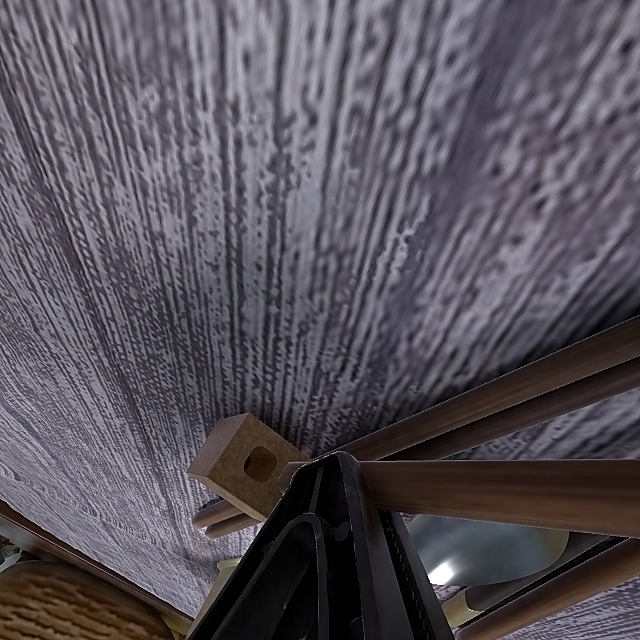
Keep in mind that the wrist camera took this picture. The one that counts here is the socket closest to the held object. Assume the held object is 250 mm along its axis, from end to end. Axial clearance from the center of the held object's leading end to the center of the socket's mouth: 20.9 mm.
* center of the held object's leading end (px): (290, 480)
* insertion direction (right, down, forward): [-0.49, 0.28, 0.82]
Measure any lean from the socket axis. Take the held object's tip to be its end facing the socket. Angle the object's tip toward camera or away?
away
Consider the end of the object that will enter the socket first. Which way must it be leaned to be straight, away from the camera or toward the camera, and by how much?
Away from the camera, 11°
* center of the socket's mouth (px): (260, 464)
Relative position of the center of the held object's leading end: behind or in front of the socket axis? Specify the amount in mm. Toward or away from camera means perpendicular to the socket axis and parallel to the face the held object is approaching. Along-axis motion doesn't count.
in front, 0.3 mm
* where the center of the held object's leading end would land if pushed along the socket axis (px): (258, 475)
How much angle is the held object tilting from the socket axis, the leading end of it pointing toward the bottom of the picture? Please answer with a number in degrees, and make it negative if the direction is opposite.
3
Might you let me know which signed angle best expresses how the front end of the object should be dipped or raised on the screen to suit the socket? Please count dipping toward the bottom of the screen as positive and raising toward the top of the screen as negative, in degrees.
-3°
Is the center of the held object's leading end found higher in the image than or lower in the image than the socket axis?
lower
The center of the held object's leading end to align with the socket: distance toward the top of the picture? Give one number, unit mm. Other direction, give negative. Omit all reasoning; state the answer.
3.0
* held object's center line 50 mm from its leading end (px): (511, 491)
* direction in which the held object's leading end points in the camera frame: [-0.66, 0.27, 0.71]
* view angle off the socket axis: 21°
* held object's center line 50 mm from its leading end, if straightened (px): (467, 507)
